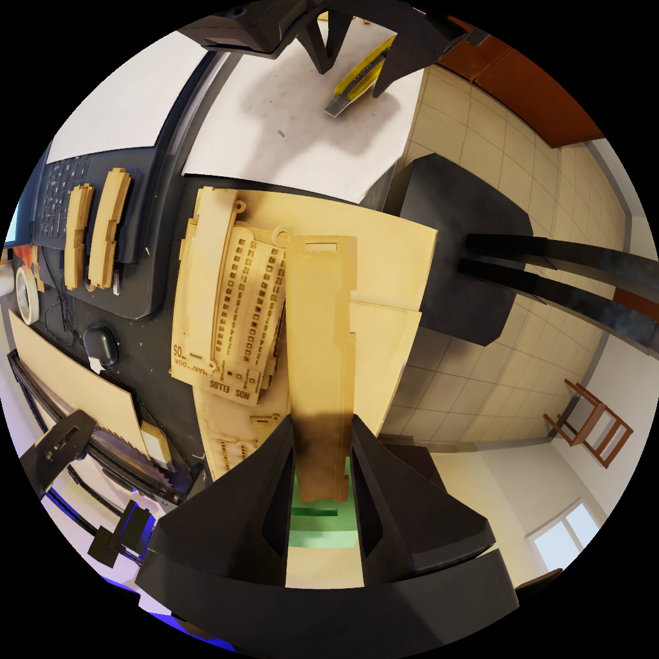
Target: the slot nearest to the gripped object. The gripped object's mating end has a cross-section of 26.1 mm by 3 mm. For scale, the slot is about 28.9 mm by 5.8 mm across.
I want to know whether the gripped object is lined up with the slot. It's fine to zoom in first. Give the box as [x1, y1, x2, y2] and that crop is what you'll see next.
[220, 340, 450, 570]
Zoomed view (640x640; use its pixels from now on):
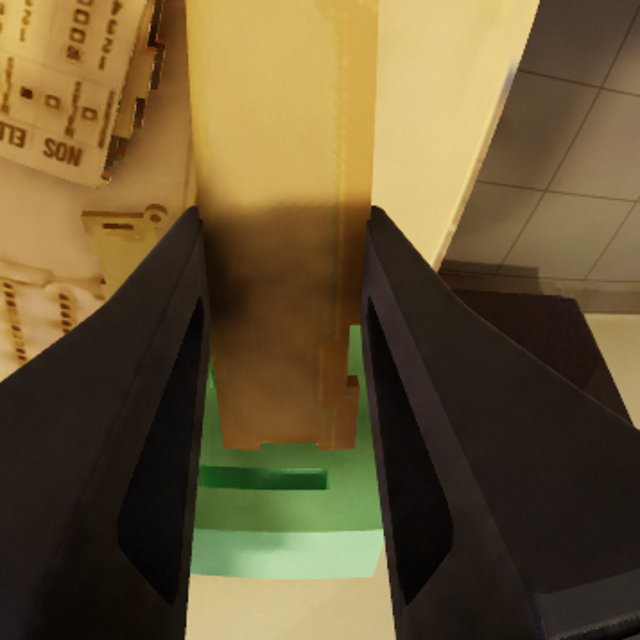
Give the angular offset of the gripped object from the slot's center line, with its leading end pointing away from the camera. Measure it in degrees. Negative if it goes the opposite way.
-10
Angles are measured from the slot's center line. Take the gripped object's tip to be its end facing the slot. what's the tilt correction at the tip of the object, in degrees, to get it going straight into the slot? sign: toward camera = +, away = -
-10°
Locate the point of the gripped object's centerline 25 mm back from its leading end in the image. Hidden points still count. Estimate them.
(286, 363)
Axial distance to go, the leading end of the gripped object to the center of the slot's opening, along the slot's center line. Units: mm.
19.3 mm
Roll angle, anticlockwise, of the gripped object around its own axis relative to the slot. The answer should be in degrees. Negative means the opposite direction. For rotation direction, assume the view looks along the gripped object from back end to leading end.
0
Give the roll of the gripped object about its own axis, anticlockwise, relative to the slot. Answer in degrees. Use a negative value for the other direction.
0
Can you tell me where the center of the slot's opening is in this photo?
(263, 478)
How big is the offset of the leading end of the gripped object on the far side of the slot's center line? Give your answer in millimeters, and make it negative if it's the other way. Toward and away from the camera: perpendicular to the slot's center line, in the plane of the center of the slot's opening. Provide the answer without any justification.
-1.1
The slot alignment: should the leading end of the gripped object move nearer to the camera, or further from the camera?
Further
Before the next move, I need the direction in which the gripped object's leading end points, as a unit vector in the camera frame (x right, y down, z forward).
[0.00, 0.98, 0.18]
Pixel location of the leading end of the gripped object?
(288, 445)
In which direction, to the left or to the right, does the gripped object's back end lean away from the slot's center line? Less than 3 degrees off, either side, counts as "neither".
neither
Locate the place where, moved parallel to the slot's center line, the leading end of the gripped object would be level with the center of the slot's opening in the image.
(290, 481)
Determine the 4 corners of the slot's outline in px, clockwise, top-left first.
(199, 465), (328, 468), (329, 489), (196, 486)
